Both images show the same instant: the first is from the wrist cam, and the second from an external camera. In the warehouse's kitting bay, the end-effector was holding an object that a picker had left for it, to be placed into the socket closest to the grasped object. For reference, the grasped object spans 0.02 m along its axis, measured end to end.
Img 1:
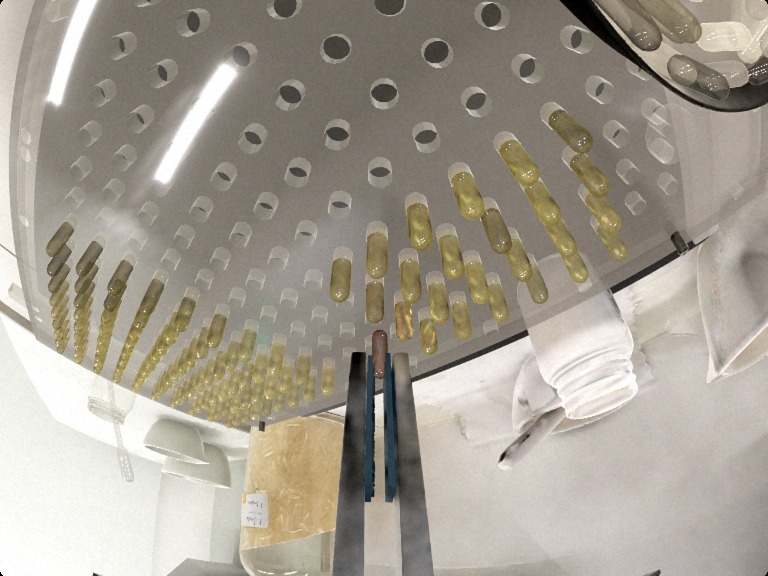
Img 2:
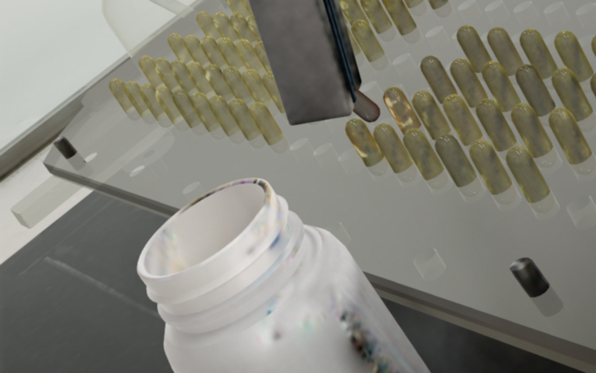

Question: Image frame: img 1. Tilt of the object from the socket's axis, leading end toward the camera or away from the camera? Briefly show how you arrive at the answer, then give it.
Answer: If it were straight, the object would be seen about 57° from end-on
It's seen about 79° from end-on
Its tail end leans 79 - 57 = 22° away from the camera, so its leading end points toward the camera
=> toward
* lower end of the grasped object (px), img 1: (379,329)
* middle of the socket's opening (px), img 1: (373,322)
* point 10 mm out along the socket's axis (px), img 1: (373,344)
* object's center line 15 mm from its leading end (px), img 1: (379,367)
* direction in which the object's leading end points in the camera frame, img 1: [-0.01, -0.95, 0.32]
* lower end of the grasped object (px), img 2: (377,118)
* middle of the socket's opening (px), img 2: (384,123)
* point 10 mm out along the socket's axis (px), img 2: (368,97)
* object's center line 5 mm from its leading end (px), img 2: (365,108)
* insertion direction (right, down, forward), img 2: [0.49, 0.78, 0.38]
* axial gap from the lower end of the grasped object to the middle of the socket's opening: 3.5 mm
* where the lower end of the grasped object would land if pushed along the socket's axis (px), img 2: (383,127)
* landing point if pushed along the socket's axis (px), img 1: (379,322)
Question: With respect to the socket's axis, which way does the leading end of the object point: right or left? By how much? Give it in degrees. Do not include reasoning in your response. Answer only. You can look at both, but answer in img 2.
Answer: right, 20 degrees
